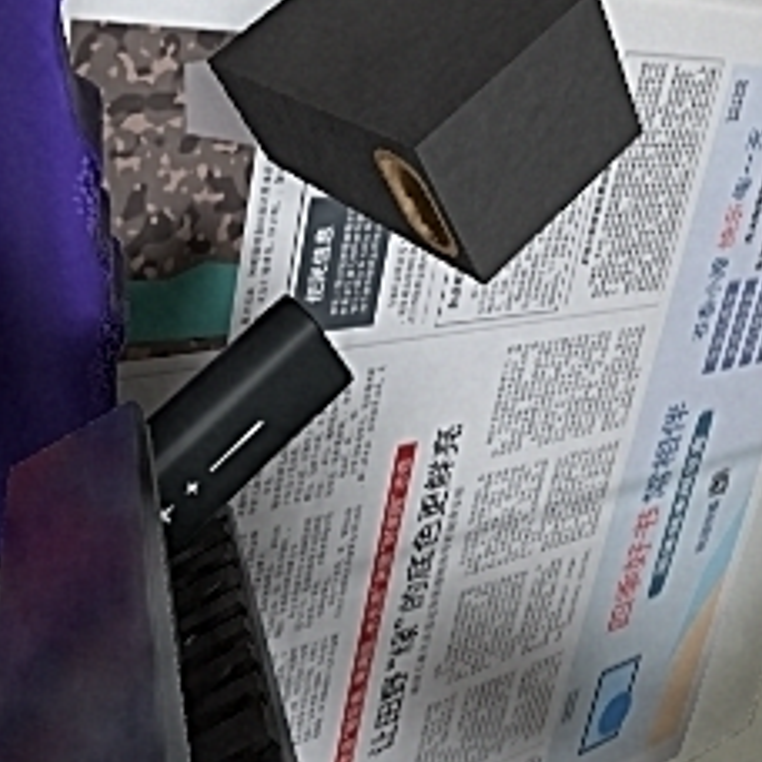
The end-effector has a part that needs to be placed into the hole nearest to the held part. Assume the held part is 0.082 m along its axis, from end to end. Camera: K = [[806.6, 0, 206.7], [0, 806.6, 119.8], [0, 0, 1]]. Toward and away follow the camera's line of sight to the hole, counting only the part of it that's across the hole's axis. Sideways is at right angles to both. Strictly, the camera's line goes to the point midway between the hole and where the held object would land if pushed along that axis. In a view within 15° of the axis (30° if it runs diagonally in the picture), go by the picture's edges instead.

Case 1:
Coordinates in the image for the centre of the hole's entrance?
(415, 203)

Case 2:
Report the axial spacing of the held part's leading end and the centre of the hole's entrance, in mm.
30

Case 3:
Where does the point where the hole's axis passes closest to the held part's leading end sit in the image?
(296, 312)

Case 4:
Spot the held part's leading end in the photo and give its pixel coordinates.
(320, 336)

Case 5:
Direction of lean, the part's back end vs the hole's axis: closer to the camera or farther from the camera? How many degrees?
0°

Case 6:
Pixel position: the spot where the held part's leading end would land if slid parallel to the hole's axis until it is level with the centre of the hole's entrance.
(442, 223)

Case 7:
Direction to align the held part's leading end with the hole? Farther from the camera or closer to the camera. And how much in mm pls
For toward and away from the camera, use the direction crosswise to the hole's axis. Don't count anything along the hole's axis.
3 mm farther

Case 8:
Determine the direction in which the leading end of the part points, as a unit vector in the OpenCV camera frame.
[0.75, -0.62, 0.20]

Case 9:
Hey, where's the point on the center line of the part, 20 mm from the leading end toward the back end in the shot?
(233, 417)
